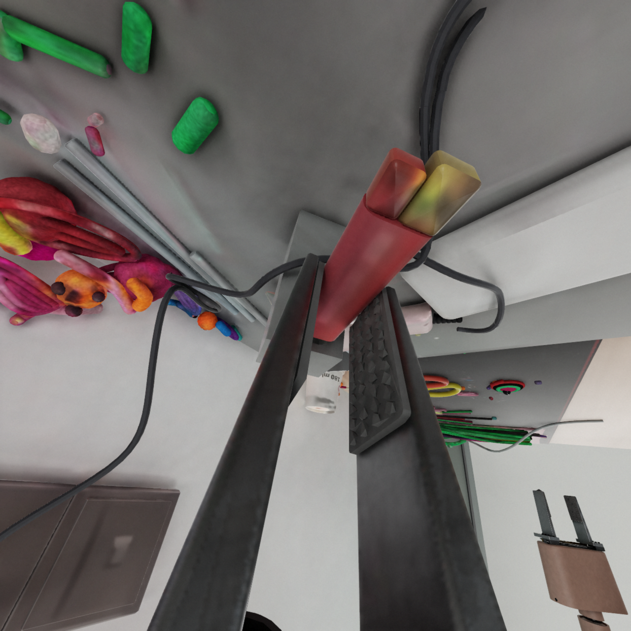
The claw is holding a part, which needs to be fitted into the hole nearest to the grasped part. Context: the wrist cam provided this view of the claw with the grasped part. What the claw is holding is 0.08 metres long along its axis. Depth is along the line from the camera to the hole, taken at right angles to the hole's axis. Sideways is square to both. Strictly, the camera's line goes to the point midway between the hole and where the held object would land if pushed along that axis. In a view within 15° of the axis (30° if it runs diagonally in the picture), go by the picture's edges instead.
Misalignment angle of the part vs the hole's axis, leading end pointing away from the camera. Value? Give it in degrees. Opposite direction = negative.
-3

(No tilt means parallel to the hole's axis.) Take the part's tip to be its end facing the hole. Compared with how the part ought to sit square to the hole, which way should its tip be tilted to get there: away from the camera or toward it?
Away from the camera

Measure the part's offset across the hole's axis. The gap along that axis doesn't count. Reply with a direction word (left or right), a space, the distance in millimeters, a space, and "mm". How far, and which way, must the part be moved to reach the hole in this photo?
left 3.4 mm

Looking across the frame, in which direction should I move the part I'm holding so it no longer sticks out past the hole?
To the left.

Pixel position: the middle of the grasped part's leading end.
[315, 328]

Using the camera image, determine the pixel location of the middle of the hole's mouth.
[307, 328]

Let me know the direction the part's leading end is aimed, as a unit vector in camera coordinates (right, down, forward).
[-0.33, 0.49, 0.80]

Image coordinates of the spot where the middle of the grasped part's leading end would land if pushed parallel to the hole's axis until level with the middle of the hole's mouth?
[312, 332]
